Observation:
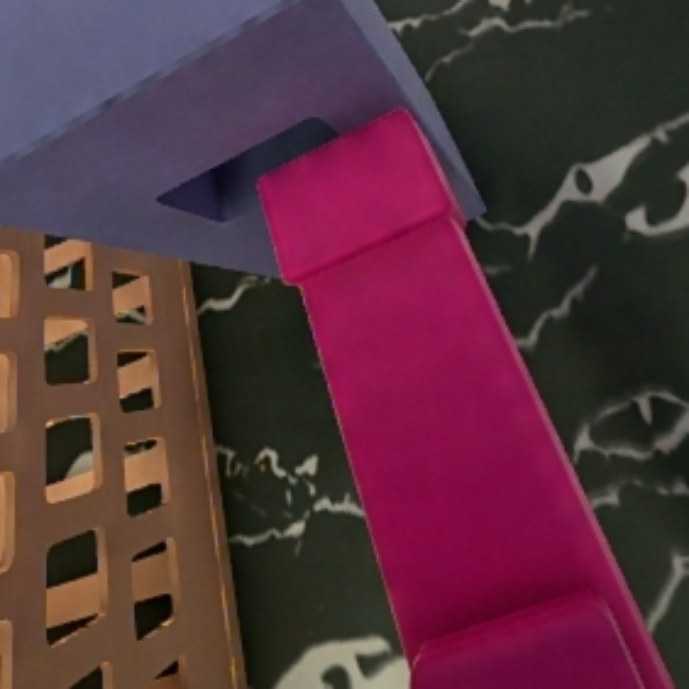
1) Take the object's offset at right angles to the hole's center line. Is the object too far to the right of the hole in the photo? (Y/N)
Y
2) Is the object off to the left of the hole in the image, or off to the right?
It's off to the right.
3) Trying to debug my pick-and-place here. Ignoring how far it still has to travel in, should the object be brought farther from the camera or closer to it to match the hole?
Farther
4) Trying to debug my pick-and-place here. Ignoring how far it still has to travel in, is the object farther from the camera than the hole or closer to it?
Closer
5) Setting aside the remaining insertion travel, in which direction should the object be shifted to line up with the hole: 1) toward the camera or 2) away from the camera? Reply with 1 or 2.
2
